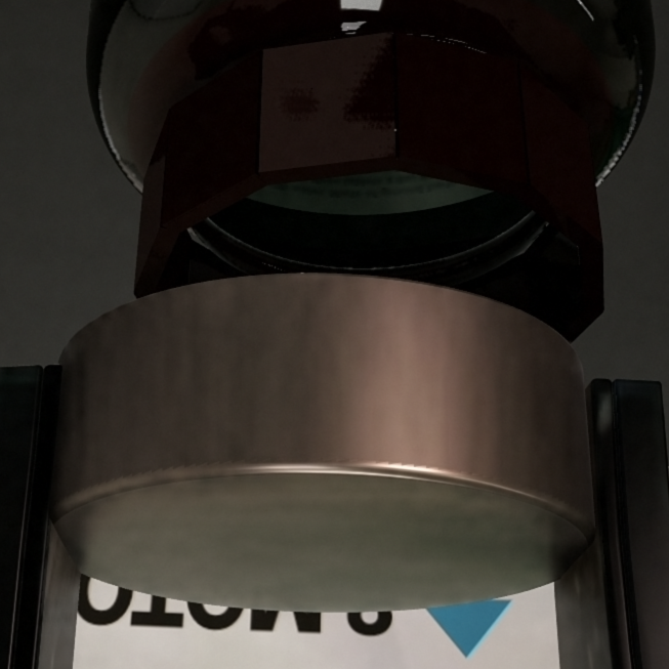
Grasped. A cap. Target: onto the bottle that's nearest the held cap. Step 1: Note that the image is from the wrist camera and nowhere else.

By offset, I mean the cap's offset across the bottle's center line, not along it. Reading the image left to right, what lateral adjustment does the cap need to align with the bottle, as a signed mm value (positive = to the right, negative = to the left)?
+5.4 mm
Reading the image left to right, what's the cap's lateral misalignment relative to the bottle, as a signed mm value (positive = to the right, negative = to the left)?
-5.4 mm
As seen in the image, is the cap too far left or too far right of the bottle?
Too far left
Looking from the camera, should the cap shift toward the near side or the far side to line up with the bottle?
Near side
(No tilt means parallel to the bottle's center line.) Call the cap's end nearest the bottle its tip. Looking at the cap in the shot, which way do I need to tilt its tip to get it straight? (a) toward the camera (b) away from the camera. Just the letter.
b
